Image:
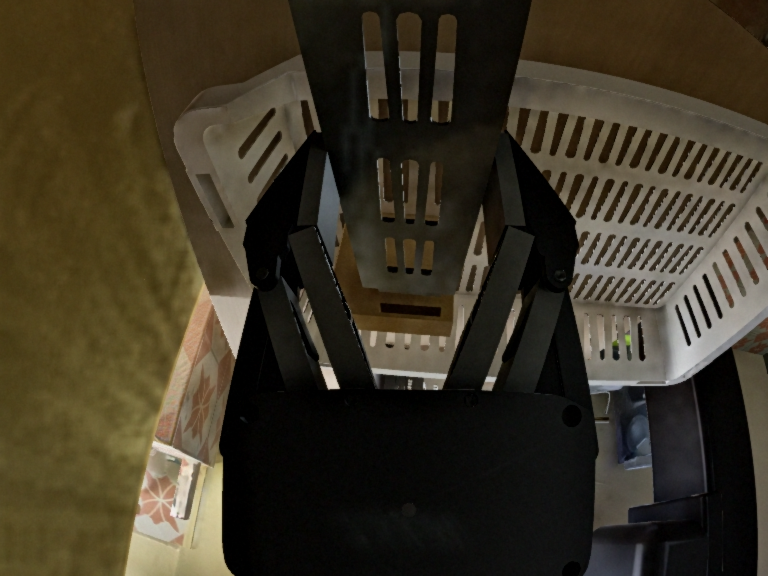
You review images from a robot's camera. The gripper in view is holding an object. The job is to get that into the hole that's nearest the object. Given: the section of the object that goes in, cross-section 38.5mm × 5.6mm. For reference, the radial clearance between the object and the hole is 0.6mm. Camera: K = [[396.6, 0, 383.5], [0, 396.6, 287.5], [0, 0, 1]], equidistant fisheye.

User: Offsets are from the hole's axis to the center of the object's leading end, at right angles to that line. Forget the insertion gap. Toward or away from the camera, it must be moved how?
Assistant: Toward the camera
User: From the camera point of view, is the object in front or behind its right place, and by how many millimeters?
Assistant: Behind, 5.0 mm
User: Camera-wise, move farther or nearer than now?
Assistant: Nearer
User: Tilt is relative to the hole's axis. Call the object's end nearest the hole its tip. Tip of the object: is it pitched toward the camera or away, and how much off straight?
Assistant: Away, 11°
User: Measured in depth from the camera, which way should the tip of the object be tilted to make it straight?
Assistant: Toward the camera
